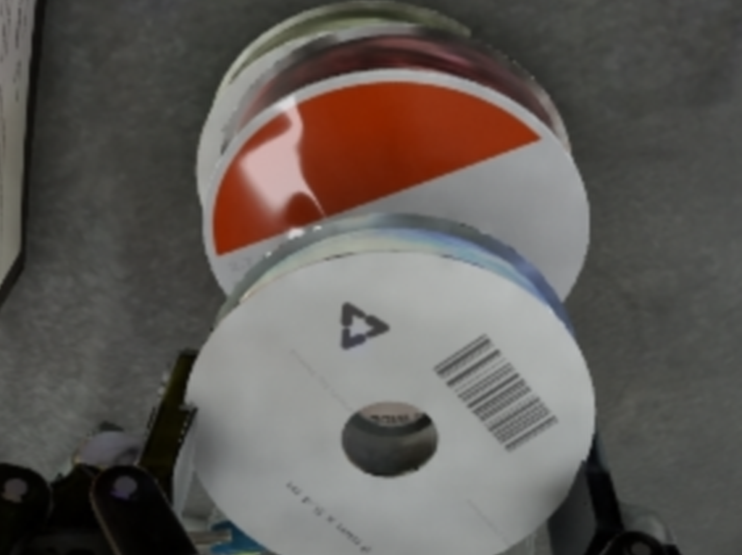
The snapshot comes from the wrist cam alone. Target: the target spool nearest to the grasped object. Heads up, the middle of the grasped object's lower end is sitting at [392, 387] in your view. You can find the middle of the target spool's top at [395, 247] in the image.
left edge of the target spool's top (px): [202, 243]
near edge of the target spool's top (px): [398, 71]
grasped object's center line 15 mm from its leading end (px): [392, 427]
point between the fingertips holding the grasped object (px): [384, 387]
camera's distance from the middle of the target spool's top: 20.3 cm
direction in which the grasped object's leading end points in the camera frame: [0.04, -0.29, 0.96]
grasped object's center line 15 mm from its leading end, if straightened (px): [390, 442]
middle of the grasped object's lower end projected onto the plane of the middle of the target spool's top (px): [394, 266]
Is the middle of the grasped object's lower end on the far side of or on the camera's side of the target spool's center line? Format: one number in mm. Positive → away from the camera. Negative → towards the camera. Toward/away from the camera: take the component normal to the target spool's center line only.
6
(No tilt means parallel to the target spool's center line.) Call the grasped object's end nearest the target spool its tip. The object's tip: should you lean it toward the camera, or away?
toward
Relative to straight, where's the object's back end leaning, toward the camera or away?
It's leaning toward the camera.
